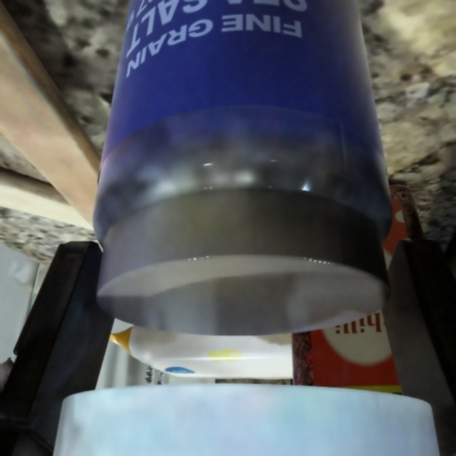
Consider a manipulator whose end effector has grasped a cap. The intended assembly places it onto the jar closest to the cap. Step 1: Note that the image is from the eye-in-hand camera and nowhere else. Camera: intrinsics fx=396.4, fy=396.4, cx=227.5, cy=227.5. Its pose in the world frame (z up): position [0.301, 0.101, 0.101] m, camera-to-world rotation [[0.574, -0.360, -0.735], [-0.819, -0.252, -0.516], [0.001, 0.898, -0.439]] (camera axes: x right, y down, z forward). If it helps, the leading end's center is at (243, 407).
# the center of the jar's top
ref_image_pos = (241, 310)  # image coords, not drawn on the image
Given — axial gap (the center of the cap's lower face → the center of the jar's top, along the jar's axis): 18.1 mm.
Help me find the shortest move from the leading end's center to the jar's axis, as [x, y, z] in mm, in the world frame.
[2.3, 1.8, 0.0]
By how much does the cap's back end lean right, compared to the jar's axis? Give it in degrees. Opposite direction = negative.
-1
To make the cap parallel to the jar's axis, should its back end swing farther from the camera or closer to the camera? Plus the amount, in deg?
Farther, 3 degrees
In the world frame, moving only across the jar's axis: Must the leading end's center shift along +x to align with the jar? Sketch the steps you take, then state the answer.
Move right ≈ 0.0 mm, along [0.60, -0.80, 0.00]
Move farther from the camera ≈ -2.9 mm, along [-0.80, -0.60, 0.00]
x: 0.0 × 0.6 + -2.9 × -0.8 = 2.3 mm
So: Yes
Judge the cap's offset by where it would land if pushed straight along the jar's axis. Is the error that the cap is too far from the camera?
Yes
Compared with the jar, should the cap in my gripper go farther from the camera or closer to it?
It should go closer to the camera.
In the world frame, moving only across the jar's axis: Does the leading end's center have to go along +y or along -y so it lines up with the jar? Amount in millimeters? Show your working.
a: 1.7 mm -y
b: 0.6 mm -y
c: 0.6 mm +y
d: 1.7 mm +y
Move right ≈ 0.0 mm, along [0.60, -0.80, 0.00]
Move farther from the camera ≈ -2.9 mm, along [-0.80, -0.60, 0.00]
y: 0.0 × -0.8 + -2.9 × -0.6 = 1.7 mm
So: d
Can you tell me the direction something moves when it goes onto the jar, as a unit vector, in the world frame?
[0.00, 0.00, -1.00]
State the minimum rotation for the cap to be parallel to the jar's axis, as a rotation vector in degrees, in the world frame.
[3, -2, 0]
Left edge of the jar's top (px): (101, 311)
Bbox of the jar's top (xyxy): [94, 258, 391, 337]
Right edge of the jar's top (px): (385, 309)
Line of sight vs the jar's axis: 76 degrees
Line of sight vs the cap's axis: 85 degrees
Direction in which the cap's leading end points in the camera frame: [0.02, -0.87, 0.49]
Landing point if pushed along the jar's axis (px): (242, 314)
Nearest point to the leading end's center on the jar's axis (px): (243, 406)
